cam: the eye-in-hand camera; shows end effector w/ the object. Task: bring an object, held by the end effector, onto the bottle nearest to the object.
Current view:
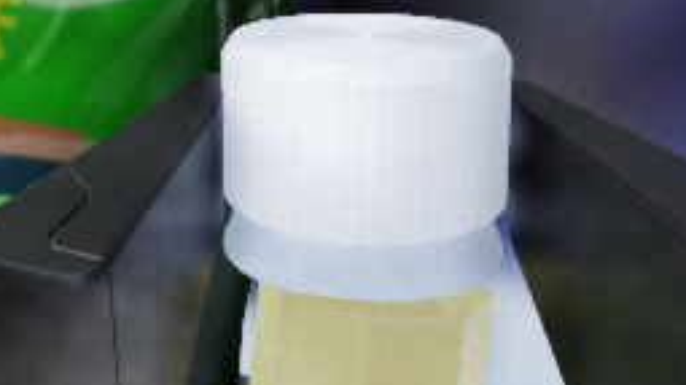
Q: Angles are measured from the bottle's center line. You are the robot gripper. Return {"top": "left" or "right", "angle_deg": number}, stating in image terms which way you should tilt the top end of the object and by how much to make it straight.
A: {"top": "right", "angle_deg": 4.5}
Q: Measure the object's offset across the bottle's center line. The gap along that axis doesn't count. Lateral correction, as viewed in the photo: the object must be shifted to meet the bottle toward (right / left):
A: Right
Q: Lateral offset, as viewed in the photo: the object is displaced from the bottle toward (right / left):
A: Left
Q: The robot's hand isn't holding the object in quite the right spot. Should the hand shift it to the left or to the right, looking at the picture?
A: It should shift it to the right.
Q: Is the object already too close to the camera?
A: Yes
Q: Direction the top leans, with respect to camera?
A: Toward the camera.
